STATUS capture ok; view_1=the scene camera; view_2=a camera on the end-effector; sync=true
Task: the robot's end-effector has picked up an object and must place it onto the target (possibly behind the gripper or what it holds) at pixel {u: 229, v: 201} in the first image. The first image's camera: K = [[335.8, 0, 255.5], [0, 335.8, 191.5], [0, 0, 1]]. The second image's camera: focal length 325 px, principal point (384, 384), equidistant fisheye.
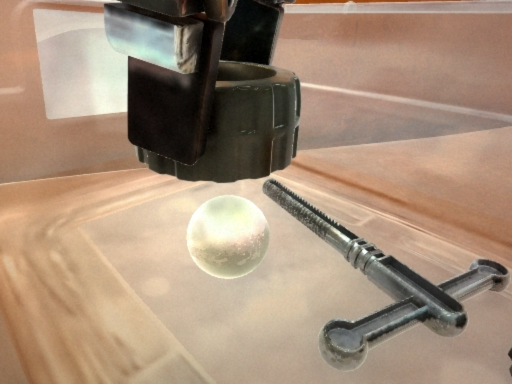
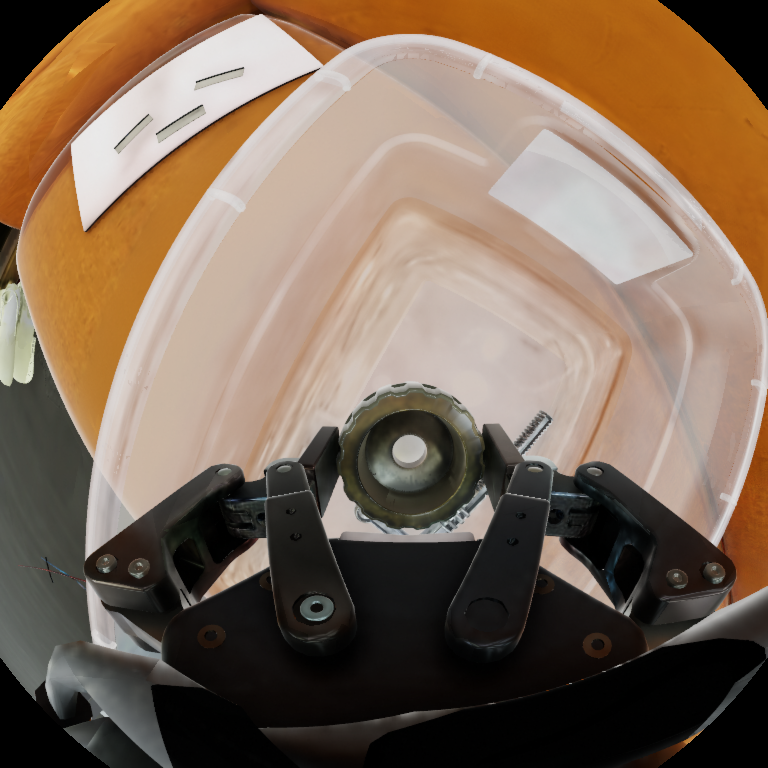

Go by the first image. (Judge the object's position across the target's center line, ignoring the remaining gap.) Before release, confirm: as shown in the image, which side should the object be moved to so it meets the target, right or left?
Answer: Right

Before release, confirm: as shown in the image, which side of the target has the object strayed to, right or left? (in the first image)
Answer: Left

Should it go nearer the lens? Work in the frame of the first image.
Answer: Yes
